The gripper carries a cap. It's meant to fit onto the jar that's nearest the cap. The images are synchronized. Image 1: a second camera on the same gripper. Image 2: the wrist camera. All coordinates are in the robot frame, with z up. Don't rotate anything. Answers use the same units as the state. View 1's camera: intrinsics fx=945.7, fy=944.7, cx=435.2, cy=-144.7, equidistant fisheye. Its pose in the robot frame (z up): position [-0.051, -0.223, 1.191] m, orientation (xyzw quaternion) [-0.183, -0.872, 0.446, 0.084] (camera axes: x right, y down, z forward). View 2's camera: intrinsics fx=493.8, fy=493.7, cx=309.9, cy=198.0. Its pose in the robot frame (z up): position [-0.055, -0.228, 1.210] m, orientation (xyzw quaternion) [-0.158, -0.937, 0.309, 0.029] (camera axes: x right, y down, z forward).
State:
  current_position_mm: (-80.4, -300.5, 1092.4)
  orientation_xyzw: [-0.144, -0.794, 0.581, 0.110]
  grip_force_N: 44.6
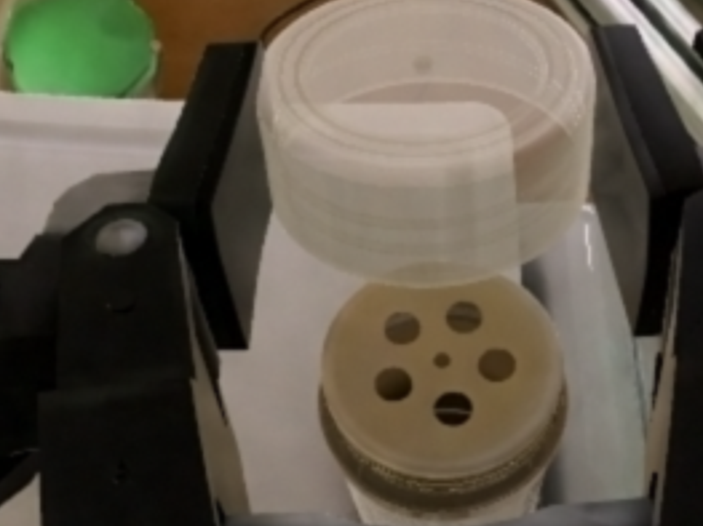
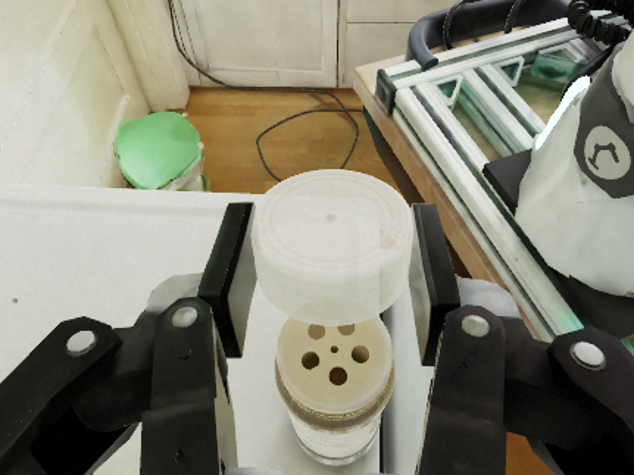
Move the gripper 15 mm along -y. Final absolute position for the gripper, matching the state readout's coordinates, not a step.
(-80.4, -315.5, 1092.4)
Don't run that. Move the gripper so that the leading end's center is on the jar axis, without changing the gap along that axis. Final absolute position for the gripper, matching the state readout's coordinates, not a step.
(-76.8, -289.0, 1092.4)
